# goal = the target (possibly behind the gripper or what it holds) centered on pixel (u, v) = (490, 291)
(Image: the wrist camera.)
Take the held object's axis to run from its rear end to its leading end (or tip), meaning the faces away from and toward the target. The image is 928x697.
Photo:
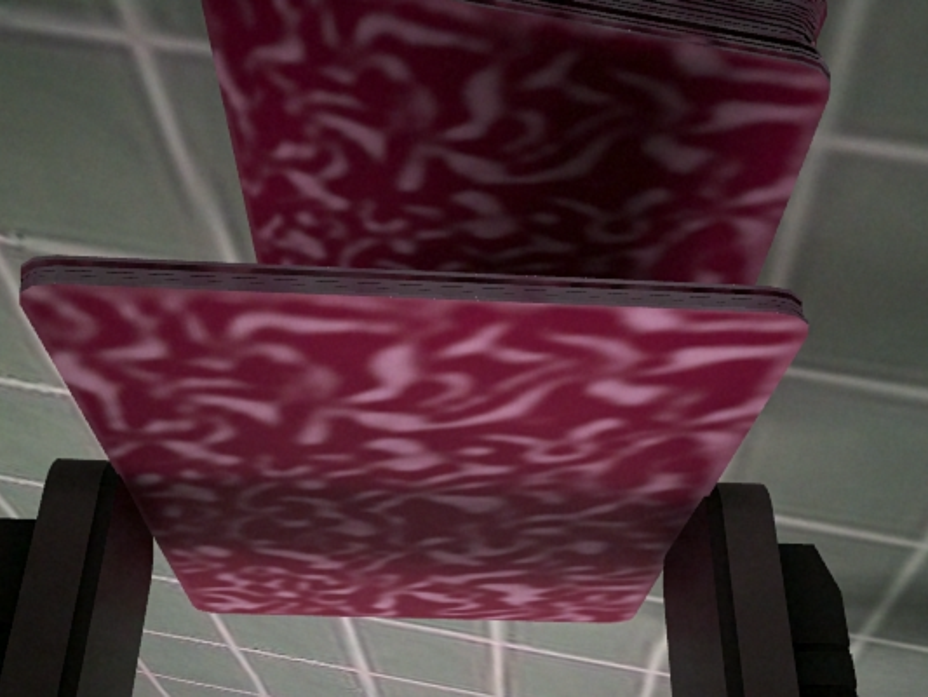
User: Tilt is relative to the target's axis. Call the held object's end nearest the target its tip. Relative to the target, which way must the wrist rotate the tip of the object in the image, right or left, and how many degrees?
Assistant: Right, 11.2 degrees
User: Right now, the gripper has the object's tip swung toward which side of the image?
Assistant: Left
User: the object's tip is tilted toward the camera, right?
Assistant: yes
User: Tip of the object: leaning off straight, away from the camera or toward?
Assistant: Toward
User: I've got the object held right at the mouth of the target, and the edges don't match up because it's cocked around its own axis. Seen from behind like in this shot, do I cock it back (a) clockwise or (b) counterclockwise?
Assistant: b
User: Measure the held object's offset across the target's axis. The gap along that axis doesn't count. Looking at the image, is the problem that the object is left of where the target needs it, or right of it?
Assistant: It's left of it.
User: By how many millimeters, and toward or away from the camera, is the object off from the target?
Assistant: 3.4 mm toward the camera.
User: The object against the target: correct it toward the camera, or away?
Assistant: away
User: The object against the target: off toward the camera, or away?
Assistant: toward the camera
